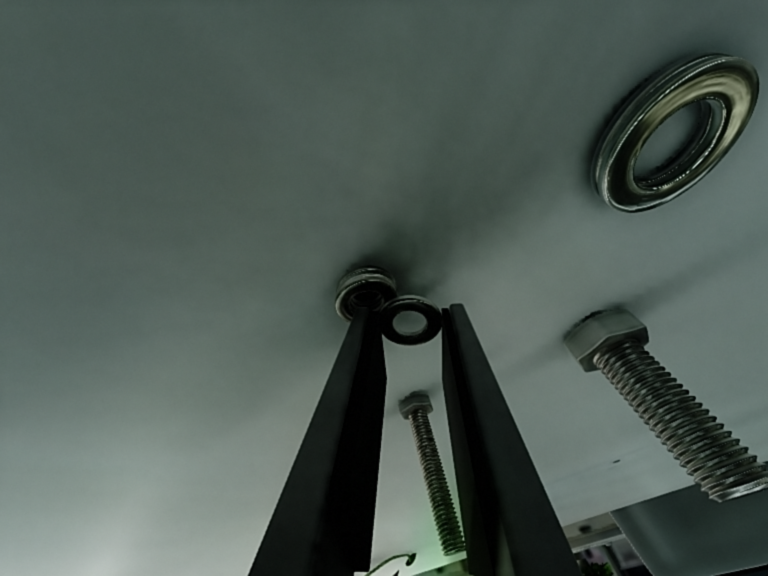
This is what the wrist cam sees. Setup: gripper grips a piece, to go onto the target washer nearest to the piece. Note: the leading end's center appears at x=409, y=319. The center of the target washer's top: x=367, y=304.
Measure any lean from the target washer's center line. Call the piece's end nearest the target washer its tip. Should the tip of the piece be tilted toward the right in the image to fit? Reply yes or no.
no
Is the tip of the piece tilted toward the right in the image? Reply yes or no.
yes
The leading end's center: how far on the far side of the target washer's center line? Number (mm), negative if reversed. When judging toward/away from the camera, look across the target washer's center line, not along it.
5.9
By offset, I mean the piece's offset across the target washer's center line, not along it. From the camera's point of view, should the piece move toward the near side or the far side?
Toward the near side.
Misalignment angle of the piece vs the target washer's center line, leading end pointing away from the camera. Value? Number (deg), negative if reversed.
7.9
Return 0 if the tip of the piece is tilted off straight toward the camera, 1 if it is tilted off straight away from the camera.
1
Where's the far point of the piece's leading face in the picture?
x=413, y=341
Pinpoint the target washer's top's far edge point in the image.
x=373, y=324
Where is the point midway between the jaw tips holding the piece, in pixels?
x=411, y=345
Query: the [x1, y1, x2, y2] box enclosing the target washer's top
[335, 280, 398, 325]
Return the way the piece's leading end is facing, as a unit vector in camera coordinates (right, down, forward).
[0.06, -0.59, 0.81]
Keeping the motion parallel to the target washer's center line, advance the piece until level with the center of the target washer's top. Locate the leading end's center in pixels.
x=405, y=307
